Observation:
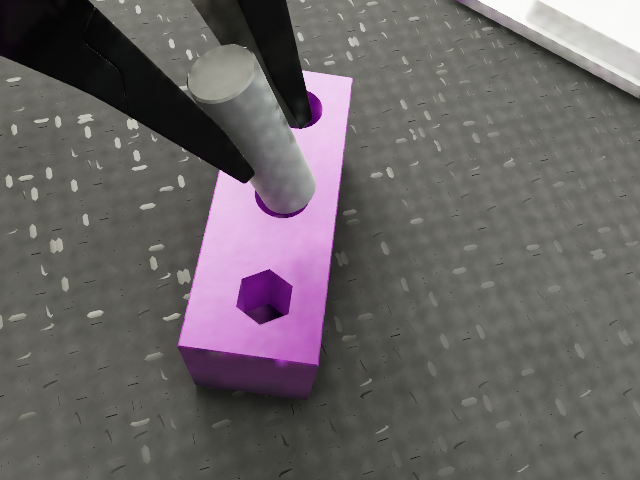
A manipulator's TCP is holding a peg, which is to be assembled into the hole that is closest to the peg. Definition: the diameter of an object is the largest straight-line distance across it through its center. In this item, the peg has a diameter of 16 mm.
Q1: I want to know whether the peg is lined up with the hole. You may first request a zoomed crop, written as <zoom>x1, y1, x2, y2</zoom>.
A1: <zoom>160, 20, 440, 300</zoom>
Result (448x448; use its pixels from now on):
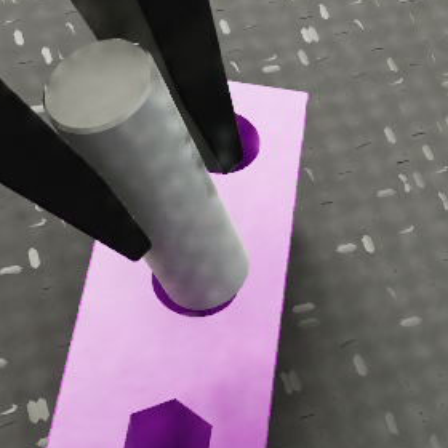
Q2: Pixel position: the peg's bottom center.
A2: (206, 271)
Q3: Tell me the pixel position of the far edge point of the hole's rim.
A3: (198, 241)
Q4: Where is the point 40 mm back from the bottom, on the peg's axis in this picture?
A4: (122, 126)
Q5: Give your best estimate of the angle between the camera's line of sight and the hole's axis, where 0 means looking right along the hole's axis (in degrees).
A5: 31°
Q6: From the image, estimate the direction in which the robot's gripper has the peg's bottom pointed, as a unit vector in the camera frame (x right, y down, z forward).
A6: [0.25, 0.43, 0.87]
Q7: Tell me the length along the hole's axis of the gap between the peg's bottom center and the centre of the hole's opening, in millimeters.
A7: 17.6 mm
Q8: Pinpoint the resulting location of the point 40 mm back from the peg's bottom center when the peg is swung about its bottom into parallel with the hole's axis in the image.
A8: (217, 120)
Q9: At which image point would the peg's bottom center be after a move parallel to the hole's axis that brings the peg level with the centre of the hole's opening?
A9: (203, 319)
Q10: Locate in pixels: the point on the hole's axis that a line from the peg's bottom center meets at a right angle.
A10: (198, 228)
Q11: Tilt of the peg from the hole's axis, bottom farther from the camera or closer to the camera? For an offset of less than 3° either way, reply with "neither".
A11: neither
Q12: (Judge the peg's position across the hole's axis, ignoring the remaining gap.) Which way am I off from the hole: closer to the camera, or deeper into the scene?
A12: Closer to the camera.
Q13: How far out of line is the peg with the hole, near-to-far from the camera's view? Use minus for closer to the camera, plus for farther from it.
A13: -9.1 mm
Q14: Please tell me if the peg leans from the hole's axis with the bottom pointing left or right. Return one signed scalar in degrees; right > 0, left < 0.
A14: 19
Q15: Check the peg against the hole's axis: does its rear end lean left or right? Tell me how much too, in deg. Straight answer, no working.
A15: left, 19°
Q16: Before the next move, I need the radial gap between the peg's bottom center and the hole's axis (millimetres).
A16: 9.3 mm
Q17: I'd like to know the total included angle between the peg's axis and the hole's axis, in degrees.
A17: 19°
